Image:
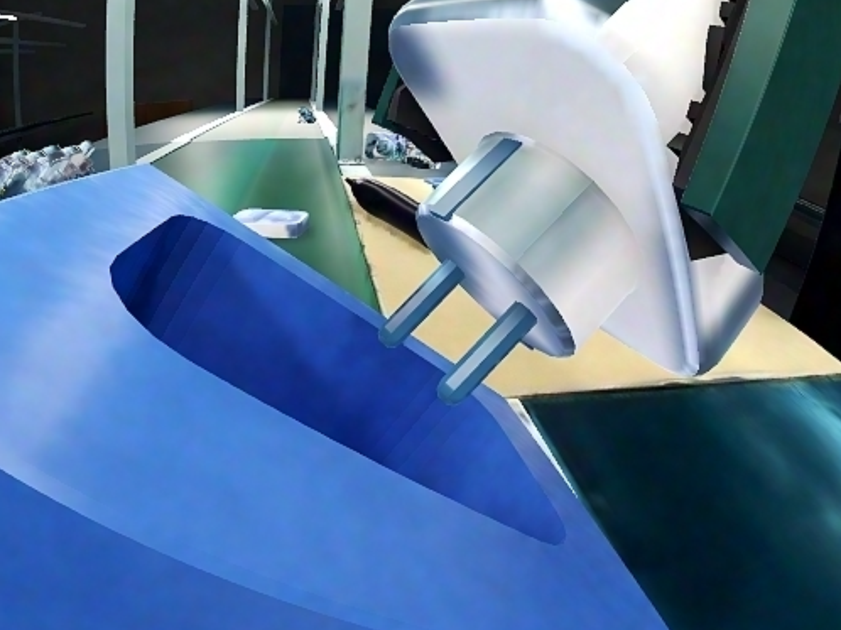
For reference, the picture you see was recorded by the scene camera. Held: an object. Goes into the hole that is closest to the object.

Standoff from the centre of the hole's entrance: 4.3 mm
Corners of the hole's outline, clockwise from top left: (72, 290), (187, 205), (479, 395), (590, 563)
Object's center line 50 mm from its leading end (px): (599, 172)
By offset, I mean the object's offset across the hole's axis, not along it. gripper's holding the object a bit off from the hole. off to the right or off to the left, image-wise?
to the right
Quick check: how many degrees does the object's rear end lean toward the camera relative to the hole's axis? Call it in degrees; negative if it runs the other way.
-13.3
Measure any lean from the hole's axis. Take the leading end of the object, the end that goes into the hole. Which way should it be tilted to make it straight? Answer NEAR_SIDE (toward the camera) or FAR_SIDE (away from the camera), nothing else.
FAR_SIDE
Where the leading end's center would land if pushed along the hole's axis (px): (394, 389)
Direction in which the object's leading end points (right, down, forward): [-0.69, 0.72, 0.01]
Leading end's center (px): (410, 369)
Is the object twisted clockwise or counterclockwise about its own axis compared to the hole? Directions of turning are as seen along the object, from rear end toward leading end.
Counterclockwise
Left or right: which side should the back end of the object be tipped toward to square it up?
Left
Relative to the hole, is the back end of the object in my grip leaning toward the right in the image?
Yes
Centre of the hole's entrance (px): (364, 365)
